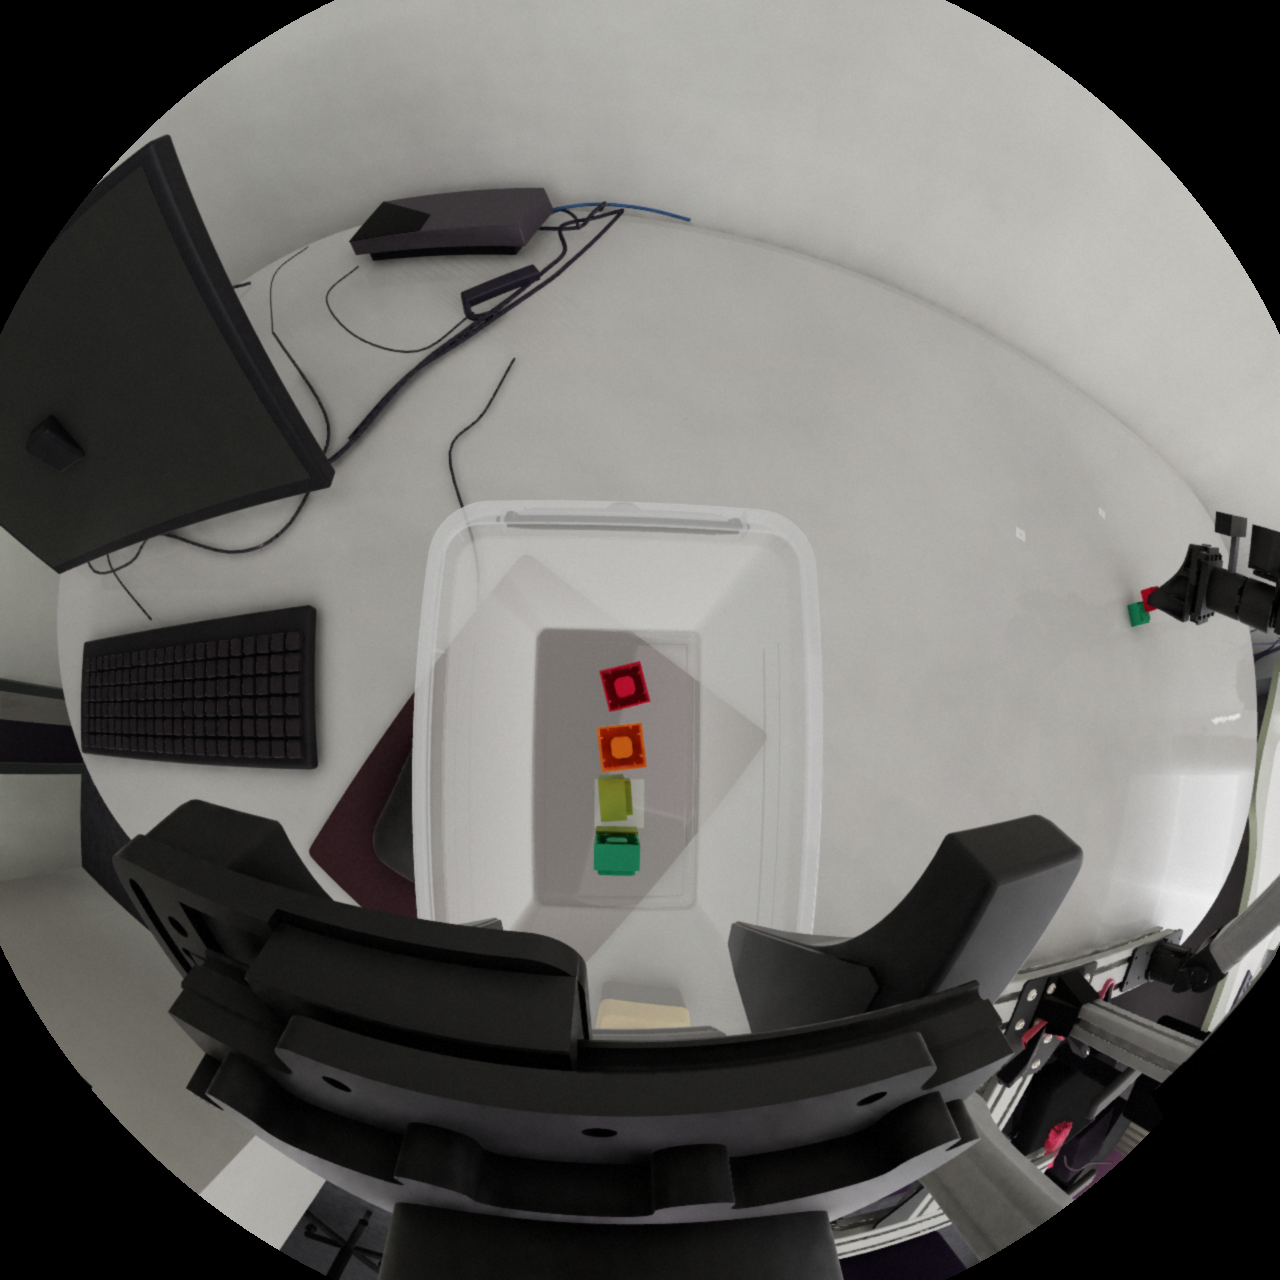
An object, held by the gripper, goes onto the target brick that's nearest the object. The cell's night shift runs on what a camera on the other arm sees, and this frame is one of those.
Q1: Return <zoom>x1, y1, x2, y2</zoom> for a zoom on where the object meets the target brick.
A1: <zoom>1090, 550, 1190, 650</zoom>
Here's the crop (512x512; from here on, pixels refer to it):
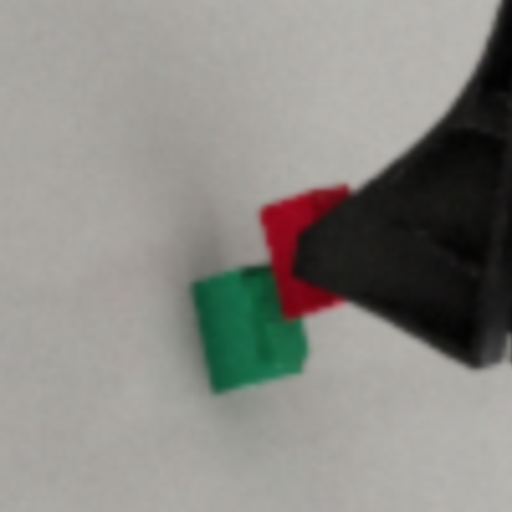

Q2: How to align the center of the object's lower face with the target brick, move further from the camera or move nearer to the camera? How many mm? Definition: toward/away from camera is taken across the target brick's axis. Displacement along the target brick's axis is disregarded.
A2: Can't tell exactly from this view: somewhere between 18.0 mm nearer and 2.0 mm nearer. I'd look again from closer, or from another side.

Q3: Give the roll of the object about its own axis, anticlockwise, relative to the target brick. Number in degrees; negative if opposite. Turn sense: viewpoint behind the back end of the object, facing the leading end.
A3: 1

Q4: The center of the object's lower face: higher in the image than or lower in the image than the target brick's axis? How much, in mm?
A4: Higher, 14.4 mm

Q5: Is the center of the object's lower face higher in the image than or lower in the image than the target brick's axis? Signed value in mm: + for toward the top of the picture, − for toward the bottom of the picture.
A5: 14.4

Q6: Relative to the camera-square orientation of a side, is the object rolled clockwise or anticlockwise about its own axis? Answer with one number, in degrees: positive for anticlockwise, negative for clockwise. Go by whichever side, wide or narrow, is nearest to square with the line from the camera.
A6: -3

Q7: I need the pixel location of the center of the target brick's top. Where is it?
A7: (285, 316)

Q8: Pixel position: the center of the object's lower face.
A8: (292, 260)

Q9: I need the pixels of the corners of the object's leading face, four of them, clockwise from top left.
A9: (257, 209), (299, 201), (326, 311), (284, 321)

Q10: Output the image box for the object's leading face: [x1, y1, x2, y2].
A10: [257, 201, 326, 321]

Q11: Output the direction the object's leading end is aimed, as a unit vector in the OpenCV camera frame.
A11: [-0.04, 0.19, 0.98]

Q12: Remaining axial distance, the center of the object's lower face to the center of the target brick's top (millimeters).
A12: 1.5 mm

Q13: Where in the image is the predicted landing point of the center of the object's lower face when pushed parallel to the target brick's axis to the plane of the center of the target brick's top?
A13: (288, 261)
